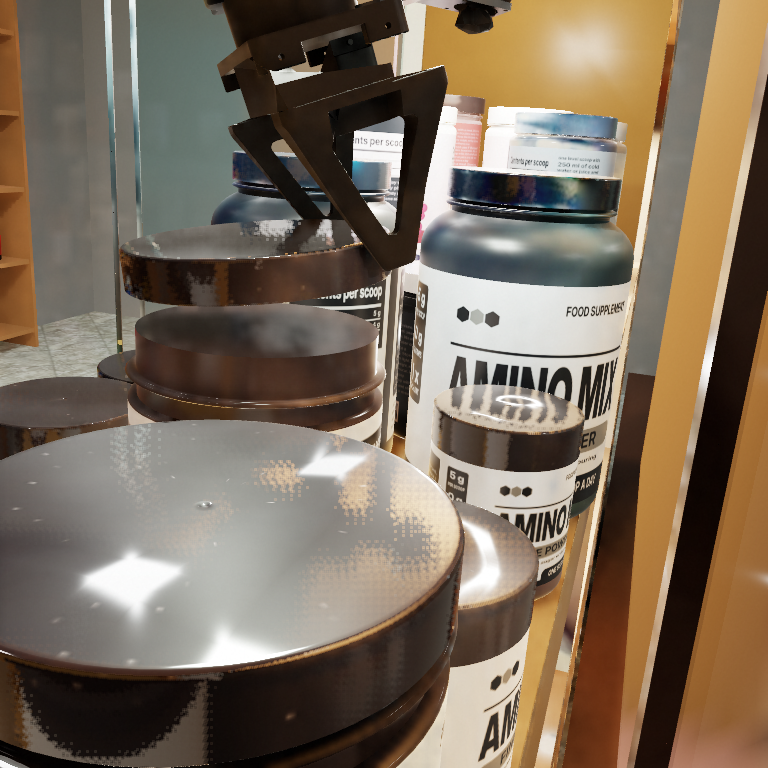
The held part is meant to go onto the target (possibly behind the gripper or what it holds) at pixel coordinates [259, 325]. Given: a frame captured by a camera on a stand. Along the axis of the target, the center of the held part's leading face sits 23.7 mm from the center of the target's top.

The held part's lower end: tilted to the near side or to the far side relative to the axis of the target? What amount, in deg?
Far side, 1°
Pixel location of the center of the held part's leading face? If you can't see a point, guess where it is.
(261, 276)
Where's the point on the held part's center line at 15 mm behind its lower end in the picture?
(258, 244)
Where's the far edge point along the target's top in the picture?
(260, 301)
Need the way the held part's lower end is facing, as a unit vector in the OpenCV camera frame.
[0.04, 0.95, 0.32]
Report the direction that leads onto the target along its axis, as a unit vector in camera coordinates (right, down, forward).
[-0.06, 0.95, 0.29]
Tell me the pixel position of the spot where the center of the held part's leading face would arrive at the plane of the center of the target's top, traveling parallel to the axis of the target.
(260, 325)
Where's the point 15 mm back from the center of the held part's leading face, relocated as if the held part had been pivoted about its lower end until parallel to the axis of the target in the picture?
(261, 244)
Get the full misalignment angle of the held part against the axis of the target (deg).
6°
